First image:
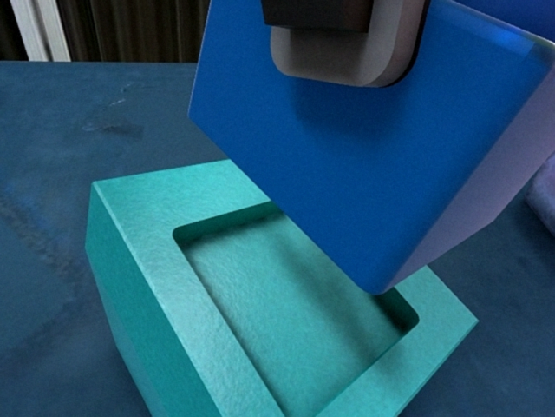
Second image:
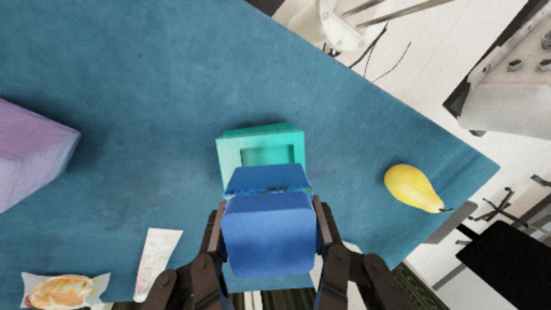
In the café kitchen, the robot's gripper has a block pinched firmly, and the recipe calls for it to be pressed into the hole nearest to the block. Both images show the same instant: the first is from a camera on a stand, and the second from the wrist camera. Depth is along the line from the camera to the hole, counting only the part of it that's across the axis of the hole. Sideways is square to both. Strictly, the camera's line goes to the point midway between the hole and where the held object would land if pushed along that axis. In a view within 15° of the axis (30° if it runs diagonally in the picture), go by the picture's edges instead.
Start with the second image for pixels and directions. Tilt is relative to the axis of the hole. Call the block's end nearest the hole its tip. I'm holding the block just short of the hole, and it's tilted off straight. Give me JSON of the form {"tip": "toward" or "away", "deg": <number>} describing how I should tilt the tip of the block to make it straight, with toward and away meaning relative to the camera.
{"tip": "away", "deg": 8}
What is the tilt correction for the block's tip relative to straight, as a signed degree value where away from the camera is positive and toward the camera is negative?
+8°
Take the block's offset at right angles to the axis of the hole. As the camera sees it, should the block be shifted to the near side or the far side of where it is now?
the near side
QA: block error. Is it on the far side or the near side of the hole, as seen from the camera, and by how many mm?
Far side, 9.4 mm
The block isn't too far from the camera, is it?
Yes, it is.
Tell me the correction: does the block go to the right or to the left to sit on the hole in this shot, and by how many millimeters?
To the left, 0.7 millimeters
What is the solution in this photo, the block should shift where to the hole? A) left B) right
A
